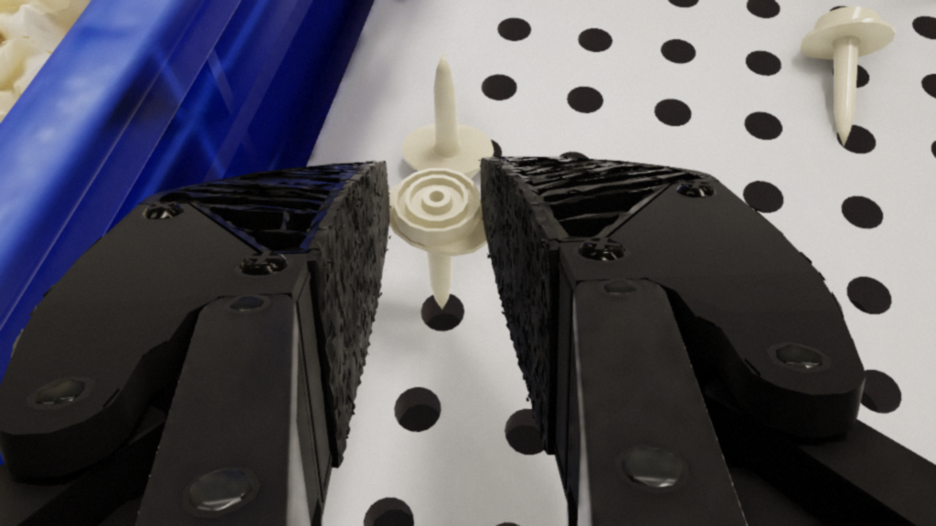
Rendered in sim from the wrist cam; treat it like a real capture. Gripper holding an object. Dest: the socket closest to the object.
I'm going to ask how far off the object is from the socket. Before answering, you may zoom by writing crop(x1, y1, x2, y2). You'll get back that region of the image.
crop(380, 230, 520, 370)
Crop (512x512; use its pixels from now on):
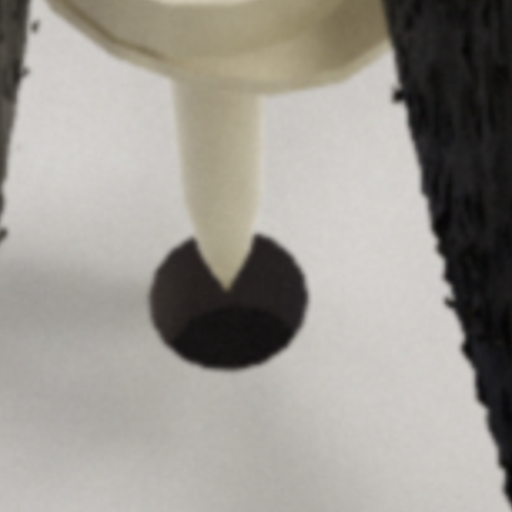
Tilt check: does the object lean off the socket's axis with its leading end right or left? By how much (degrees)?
Left, 1°
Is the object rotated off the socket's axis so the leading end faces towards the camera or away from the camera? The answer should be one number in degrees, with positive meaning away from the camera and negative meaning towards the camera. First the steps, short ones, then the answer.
Leading end at [227, 292]
20 mm back along its center line: [217, 96]
If it were straight, that would be at [212, 132]
The difference has a component of 36.4 px away from the camera
At about 14.8 px/mm, that's 36.4 / 14.8 = 2.5 mm
Its back end leans asin(2.5 / 20) = 7° that way, so its leading end points towards the camera
=> -7
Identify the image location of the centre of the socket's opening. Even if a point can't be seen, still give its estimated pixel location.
[228, 298]
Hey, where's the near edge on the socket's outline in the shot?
[235, 370]
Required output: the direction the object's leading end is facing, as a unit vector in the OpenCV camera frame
[0.00, 0.62, 0.79]
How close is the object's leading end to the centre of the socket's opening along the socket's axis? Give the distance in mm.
0.8 mm
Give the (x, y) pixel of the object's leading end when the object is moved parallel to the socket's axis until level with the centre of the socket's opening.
[227, 297]
